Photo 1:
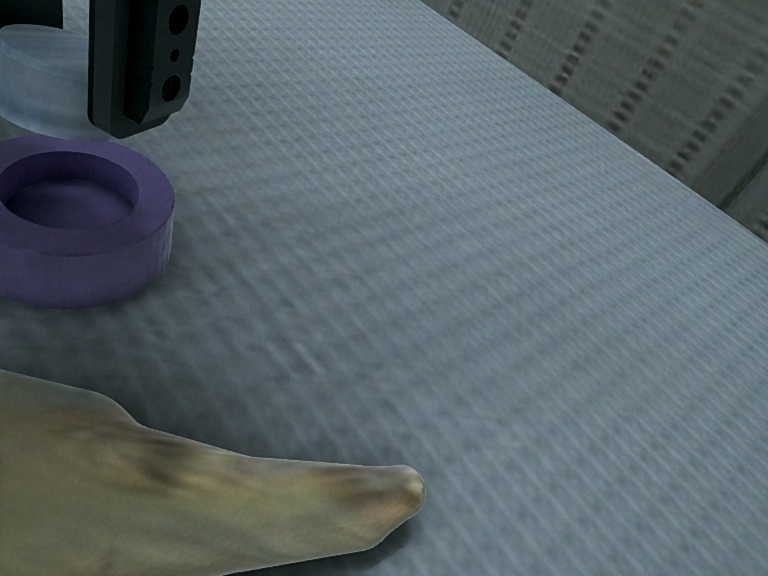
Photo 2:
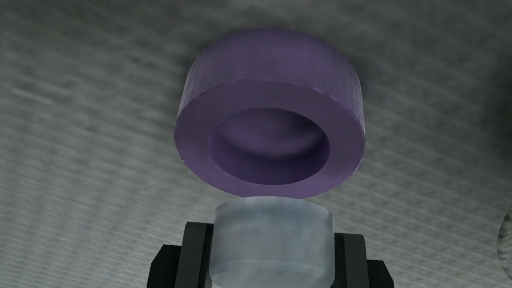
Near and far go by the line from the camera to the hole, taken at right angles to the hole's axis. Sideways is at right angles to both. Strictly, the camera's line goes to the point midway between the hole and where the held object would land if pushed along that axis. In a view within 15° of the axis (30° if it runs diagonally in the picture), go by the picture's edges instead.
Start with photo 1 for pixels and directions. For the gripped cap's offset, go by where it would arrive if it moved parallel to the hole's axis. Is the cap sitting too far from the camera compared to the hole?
Yes
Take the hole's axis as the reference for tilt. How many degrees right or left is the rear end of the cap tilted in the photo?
7° right.
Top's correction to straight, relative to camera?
9° toward the camera.
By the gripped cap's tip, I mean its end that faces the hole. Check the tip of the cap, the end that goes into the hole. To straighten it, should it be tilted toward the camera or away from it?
Away from it
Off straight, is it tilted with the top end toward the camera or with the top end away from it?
Top away
